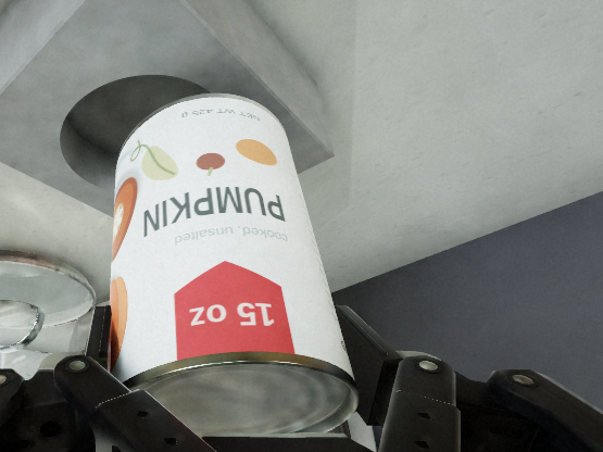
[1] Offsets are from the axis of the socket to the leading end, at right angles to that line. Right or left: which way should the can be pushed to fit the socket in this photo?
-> It should be pushed to the left.
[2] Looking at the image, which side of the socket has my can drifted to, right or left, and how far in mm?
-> Right, 24 mm
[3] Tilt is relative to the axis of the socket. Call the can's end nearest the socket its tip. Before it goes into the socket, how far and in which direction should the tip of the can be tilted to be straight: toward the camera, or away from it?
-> 12° toward the camera
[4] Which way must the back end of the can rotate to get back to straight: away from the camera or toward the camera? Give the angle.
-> Away from the camera, 12°
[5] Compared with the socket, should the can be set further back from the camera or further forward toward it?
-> Further back
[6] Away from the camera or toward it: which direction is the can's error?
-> Toward the camera.
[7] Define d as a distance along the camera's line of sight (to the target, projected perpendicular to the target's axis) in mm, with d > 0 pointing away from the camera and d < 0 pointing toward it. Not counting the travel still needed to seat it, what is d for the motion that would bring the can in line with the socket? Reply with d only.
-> 5
